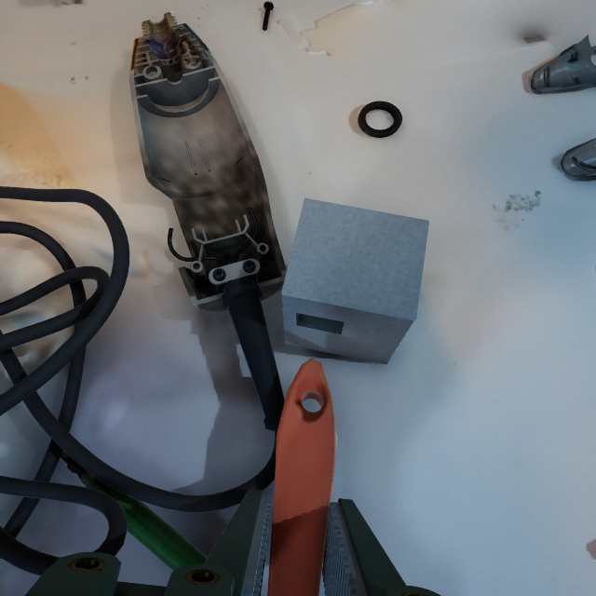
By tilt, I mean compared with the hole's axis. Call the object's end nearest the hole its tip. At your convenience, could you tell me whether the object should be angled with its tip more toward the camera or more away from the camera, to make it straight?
Toward
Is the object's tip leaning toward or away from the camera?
It's leaning away from the camera.
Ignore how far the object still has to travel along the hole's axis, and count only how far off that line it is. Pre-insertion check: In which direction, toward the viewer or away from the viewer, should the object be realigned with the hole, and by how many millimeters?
Toward the viewer, 3.3 mm
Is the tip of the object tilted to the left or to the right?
The tip is tilted to the left.
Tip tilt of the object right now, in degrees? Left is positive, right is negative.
+4°
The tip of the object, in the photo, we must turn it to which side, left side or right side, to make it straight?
right
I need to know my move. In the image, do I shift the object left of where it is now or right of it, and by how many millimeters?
Left of it, 0.8 mm
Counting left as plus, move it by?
0.8 mm
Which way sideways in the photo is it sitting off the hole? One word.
right
